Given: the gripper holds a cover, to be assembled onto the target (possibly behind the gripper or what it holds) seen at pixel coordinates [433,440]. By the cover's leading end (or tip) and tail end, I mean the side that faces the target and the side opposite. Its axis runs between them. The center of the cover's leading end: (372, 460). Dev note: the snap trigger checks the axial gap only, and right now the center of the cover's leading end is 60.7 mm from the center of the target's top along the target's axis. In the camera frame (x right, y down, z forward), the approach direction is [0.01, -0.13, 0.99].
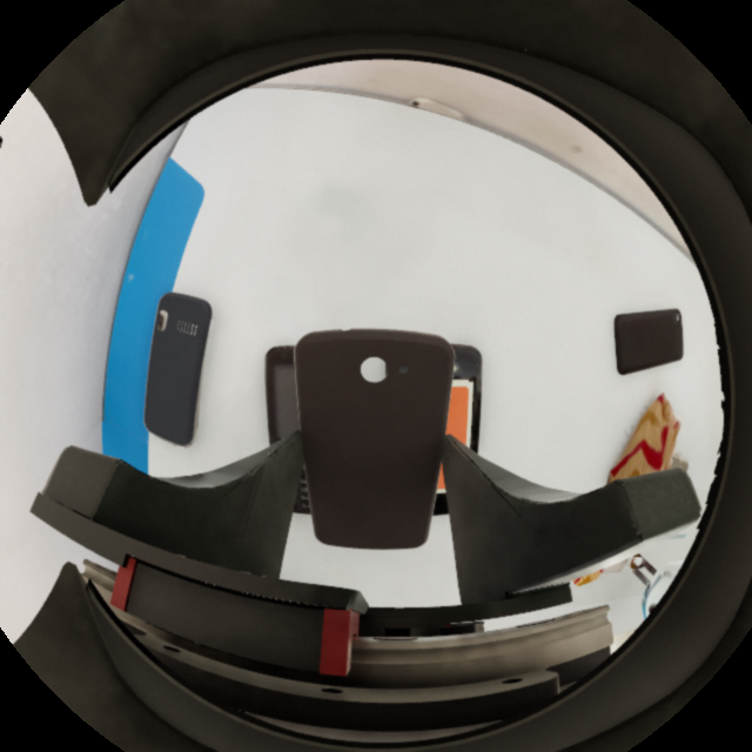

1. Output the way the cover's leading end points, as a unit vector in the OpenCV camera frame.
[0.03, -0.35, 0.94]

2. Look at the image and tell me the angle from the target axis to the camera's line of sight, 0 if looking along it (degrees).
21.7°

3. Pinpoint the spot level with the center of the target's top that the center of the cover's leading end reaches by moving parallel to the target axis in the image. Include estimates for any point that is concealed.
(374, 426)

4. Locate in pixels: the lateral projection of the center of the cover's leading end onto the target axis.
(452, 477)

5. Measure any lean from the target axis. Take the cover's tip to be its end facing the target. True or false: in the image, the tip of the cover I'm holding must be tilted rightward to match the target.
False

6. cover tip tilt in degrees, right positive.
4.0

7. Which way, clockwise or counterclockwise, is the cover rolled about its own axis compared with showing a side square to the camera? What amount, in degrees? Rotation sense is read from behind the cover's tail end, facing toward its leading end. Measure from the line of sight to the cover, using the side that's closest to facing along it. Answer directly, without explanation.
Counterclockwise, 2.1°

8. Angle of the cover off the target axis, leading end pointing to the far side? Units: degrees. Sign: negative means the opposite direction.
-12.2

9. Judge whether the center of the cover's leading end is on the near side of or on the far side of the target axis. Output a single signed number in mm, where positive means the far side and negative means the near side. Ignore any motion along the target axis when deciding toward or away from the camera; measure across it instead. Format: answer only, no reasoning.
-20.7

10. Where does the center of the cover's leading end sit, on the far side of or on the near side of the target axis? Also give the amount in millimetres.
Near side, 20.7 mm

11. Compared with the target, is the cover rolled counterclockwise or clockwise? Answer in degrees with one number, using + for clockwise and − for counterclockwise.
2.3

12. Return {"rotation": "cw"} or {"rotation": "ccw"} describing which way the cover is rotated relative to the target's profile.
{"rotation": "cw"}
